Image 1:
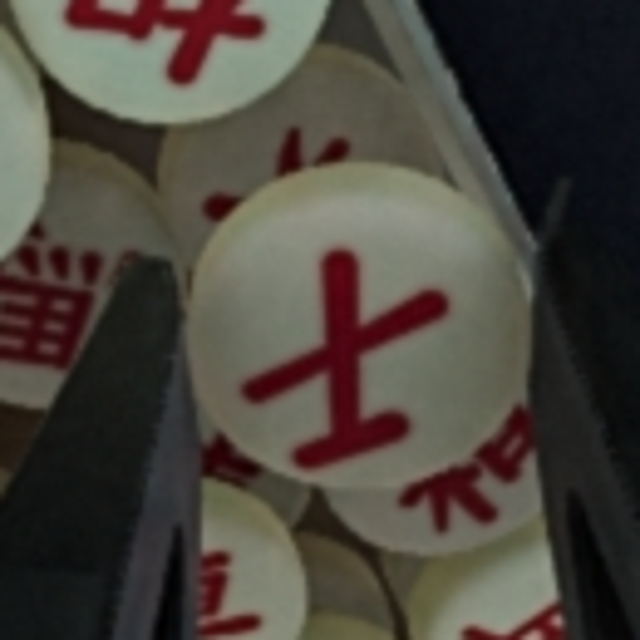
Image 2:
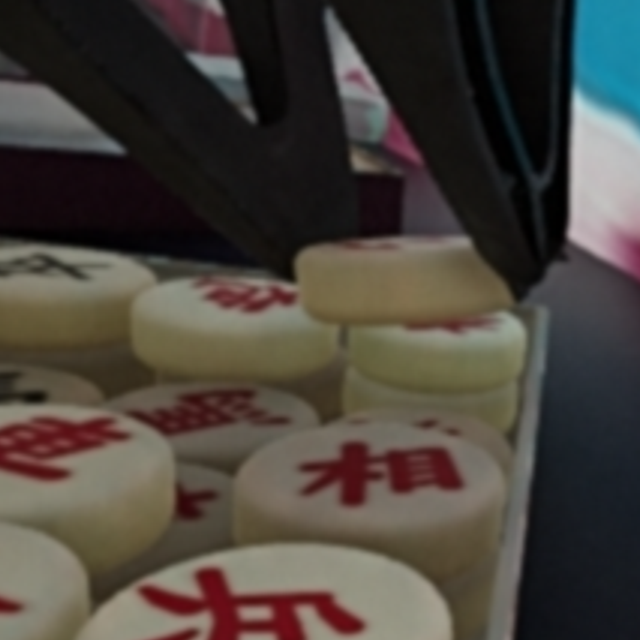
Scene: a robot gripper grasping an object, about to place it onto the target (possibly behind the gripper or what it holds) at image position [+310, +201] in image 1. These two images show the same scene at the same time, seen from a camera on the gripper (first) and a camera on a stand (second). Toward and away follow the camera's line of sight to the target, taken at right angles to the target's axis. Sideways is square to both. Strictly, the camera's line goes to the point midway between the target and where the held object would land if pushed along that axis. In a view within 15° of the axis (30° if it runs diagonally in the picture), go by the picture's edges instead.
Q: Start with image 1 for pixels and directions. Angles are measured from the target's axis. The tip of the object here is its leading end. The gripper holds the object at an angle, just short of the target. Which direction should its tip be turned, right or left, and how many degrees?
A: Left, 10.7 degrees
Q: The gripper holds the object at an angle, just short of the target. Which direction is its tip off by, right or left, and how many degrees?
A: Right, 10.7 degrees
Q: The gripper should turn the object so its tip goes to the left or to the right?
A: So the tip goes to the left.
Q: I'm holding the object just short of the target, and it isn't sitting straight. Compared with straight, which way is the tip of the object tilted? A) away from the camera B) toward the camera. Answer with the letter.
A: A
